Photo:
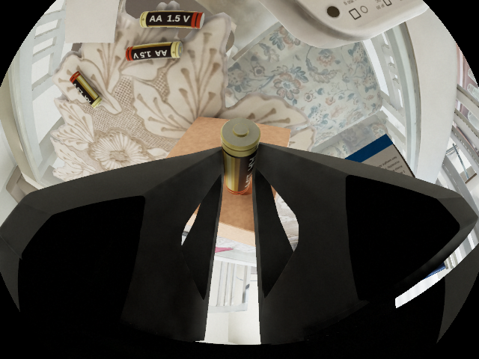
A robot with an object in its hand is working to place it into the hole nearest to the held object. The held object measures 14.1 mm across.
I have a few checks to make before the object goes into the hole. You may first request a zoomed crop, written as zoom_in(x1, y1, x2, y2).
zoom_in(150, 90, 310, 250)
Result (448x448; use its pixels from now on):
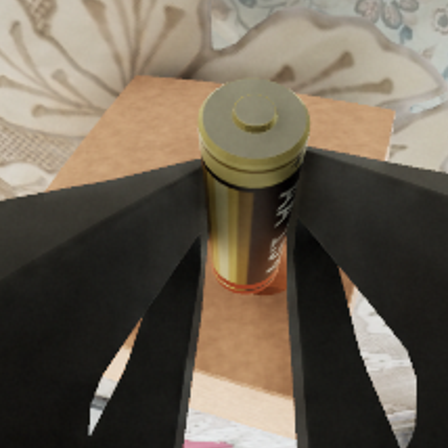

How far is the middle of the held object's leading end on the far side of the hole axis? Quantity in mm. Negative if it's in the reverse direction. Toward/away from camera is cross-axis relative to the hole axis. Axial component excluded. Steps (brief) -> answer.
Leading end at (244, 263), hole at (265, 266)
Gap along the axis ≈ 11.4 mm
Pushed straight in, it lands at (249, 292)
Its miss has a component of 23.1 px towards the camera
Scale that way ≈ 3.58 px/mm
Offset = 23.1 / 3.58 = 6.5 mm
Final answer: -6.5

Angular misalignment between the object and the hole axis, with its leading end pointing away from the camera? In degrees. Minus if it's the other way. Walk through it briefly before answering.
If it were straight, the object would be seen about 35° from end-on
It's seen about 22° from end-on
Its rear end leans 35 - 22 = 13° towards the camera, so its leading end points away from the camera
Final answer: +13
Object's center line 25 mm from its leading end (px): (248, 207)
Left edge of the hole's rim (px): (231, 270)
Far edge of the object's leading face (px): (241, 233)
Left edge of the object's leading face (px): (211, 266)
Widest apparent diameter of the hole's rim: 67 px
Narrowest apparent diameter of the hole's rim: 55 px
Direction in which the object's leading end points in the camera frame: [-0.04, 0.40, 0.92]
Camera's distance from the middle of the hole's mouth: 11.8 cm
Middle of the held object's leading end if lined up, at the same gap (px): (262, 237)
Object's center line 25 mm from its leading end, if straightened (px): (231, 181)
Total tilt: 14°
